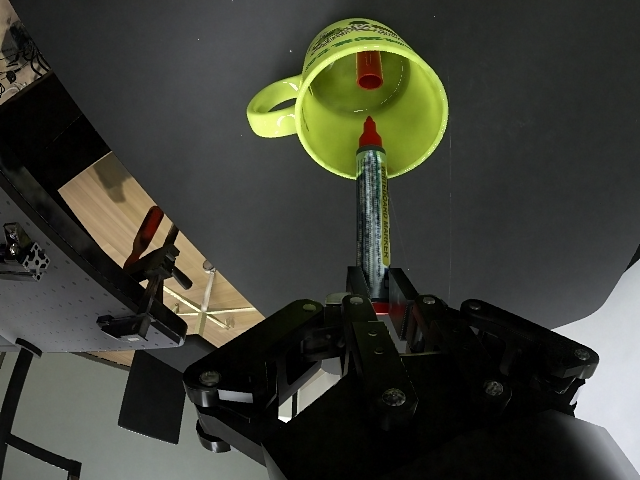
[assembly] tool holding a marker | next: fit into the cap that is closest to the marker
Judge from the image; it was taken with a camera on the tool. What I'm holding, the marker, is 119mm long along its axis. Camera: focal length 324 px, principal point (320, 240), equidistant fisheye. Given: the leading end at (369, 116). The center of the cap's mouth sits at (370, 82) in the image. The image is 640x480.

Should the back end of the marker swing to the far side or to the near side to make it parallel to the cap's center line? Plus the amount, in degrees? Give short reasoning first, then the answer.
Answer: If it were straight, the marker would be seen about 57° from end-on
It's seen about 54° from end-on
Its back end leans 57 - 54 = 3° to the near side, so its leading end points to the far side
Answer: Far side, 3 degrees
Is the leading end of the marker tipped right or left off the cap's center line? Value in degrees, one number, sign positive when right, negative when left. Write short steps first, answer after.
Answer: Leading end at (369, 116)
50 mm back along its center line: (372, 188)
If it were straight, that would be at (371, 189)
The difference has a component of 0.6 px right
At about 1.76 px/mm, that's 0.6 / 1.76 = 0.3 mm
Its back end leans asin(0.3 / 50) = 0° that way
Answer: 0
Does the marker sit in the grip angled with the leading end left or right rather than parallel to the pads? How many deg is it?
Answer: Right, 1 degree
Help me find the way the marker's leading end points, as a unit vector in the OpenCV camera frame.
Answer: [0.03, -0.97, 0.25]
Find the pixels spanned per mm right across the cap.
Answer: 1.5
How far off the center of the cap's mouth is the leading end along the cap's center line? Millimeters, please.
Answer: 30.0 mm
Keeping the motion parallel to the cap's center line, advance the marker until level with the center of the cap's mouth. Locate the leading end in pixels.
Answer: (367, 79)
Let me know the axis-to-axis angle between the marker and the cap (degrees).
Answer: 3 degrees
